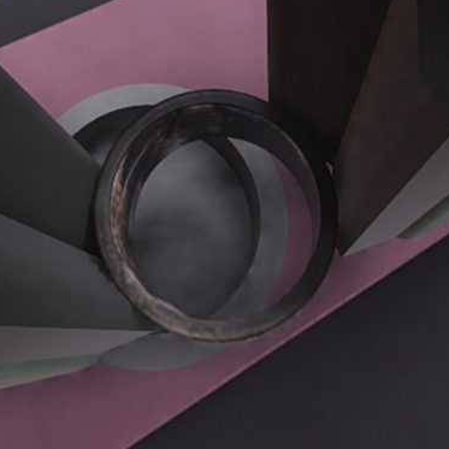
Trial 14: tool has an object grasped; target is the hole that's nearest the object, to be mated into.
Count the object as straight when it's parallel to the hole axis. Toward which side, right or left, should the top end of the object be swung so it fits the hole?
right

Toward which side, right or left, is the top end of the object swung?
left

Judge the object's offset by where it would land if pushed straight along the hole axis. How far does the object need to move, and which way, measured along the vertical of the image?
3 mm toward the top

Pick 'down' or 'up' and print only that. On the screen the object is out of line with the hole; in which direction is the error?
down

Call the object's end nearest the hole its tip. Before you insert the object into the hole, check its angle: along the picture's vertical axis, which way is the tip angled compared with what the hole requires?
Up

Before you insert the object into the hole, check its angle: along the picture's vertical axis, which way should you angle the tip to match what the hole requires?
Down

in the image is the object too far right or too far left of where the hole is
too far right
